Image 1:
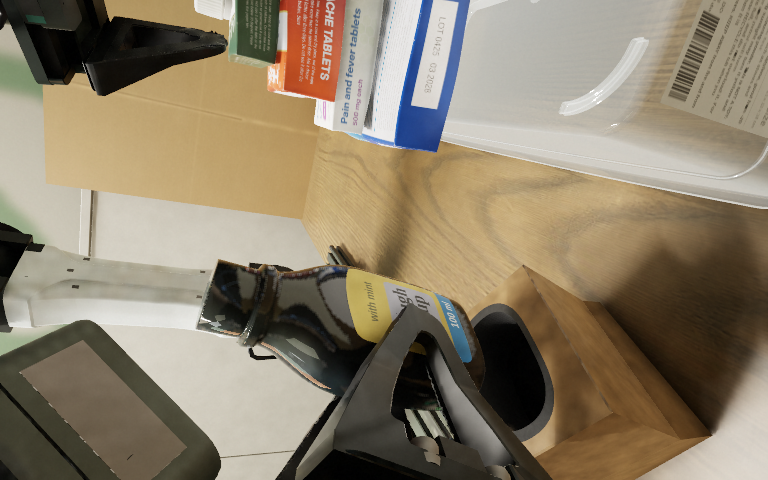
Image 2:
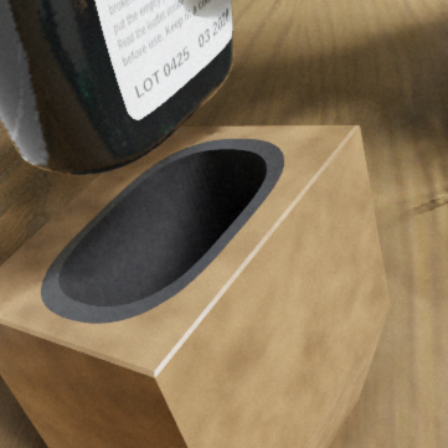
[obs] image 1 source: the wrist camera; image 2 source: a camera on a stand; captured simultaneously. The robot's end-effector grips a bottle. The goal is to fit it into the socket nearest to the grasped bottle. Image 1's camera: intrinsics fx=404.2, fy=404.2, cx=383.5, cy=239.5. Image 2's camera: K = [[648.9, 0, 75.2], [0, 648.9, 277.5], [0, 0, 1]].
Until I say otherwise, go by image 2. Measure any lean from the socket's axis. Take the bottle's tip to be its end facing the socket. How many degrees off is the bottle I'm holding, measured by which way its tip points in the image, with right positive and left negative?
-6°
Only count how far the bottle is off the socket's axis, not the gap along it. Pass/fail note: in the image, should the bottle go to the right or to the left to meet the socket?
To the left
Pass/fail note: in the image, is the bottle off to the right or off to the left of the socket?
Off to the right
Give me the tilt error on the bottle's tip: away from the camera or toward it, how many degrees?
Away from the camera, 5°
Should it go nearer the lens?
No
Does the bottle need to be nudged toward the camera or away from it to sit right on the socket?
Away from it
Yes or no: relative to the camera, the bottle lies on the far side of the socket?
No
